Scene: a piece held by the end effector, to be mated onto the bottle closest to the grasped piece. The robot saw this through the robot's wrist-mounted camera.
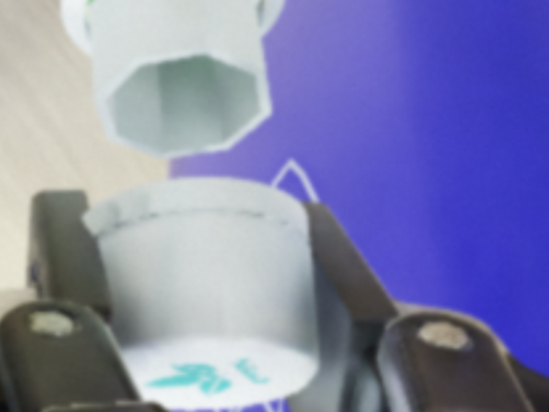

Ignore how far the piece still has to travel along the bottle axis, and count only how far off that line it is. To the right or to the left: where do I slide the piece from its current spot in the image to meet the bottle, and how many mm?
To the right, 0.6 mm
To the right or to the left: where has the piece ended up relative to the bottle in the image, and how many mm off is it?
To the left, 0.6 mm
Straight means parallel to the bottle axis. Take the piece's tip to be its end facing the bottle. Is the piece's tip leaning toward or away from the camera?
It's leaning toward the camera.
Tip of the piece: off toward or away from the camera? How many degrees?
Toward, 8°
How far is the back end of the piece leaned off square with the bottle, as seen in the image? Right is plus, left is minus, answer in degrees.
-2°
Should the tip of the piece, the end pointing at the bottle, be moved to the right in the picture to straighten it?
No
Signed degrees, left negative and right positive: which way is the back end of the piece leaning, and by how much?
-2°
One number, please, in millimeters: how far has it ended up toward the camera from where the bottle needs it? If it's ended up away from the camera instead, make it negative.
-4.4 mm
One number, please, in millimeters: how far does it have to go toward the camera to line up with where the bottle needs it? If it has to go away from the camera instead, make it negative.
+4.4 mm
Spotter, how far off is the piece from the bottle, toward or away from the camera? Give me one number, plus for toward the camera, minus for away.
-4.4 mm
